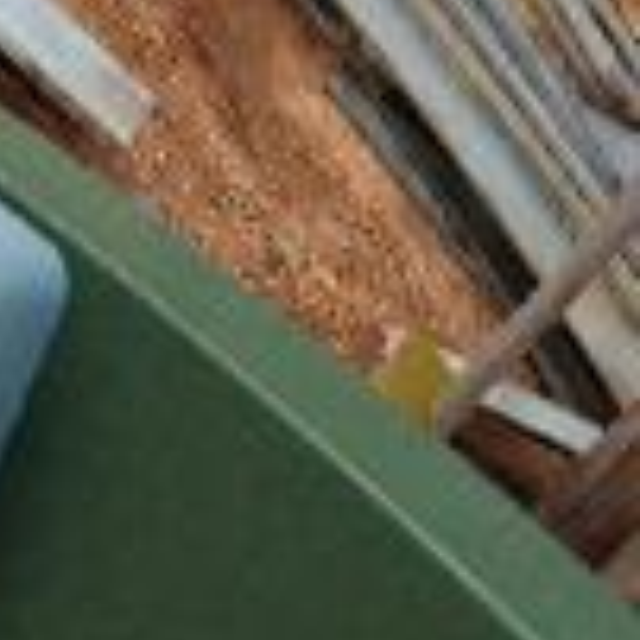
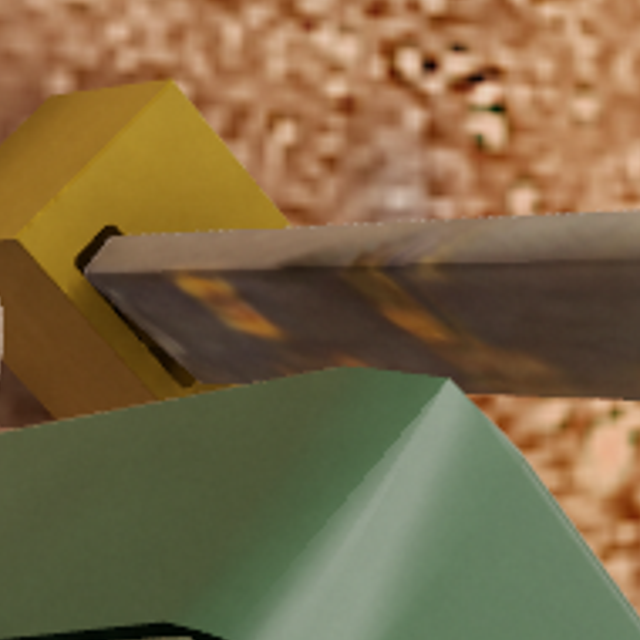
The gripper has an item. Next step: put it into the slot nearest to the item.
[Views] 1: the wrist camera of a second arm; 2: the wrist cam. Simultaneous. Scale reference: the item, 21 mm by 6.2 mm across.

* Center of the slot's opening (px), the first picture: (432, 426)
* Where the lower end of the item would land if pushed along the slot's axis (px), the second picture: (152, 310)
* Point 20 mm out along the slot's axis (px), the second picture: (242, 306)
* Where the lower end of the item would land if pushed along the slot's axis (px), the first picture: (432, 425)
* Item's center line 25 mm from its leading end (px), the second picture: (275, 310)
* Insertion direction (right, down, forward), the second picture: [-0.72, 0.11, 0.69]
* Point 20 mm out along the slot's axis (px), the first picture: (475, 380)
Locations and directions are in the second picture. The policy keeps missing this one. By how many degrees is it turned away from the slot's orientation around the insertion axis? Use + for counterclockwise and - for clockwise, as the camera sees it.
6°
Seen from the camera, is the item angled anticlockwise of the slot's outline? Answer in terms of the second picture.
Yes
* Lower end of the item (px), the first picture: (436, 421)
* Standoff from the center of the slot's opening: 2 mm
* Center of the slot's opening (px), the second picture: (148, 307)
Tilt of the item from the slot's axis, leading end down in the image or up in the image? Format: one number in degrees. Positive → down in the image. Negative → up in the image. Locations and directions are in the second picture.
0
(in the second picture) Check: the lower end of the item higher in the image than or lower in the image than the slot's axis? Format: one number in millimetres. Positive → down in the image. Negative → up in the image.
0
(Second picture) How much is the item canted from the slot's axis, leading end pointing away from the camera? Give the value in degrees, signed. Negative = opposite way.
1
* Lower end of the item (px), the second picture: (160, 310)
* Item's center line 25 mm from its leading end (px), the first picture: (490, 365)
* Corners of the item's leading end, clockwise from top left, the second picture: (114, 231), (236, 345), (205, 387), (81, 273)
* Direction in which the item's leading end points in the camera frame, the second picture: [-0.70, 0.11, 0.70]
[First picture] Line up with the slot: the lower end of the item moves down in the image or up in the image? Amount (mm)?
0 mm
